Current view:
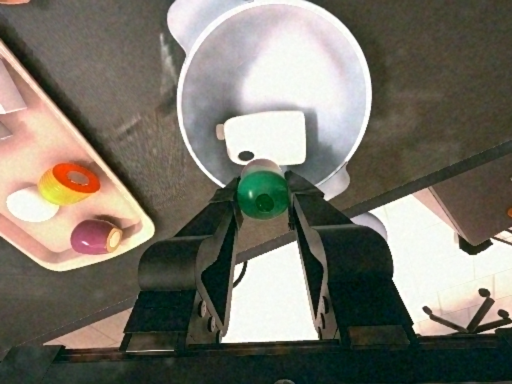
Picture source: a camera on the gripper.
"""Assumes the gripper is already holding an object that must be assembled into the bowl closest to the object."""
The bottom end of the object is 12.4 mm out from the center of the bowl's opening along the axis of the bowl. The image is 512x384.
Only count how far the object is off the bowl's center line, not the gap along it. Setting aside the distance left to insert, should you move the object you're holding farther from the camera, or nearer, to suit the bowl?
Nearer
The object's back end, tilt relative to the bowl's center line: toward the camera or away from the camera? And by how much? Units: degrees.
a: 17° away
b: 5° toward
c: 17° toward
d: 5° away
b
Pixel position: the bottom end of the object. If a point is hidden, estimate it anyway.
(261, 177)
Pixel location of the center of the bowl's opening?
(274, 119)
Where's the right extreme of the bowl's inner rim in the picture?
(367, 96)
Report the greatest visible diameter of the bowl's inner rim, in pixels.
194 px
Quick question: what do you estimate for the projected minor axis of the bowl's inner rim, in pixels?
183 px
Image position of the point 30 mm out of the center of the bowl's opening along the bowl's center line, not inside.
(280, 132)
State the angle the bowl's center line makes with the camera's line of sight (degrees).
14°
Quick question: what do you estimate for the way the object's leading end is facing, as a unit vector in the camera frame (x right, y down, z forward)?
[-0.01, -0.43, 0.90]
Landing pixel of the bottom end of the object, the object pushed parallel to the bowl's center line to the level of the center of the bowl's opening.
(260, 169)
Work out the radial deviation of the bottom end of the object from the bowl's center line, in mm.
36.0 mm
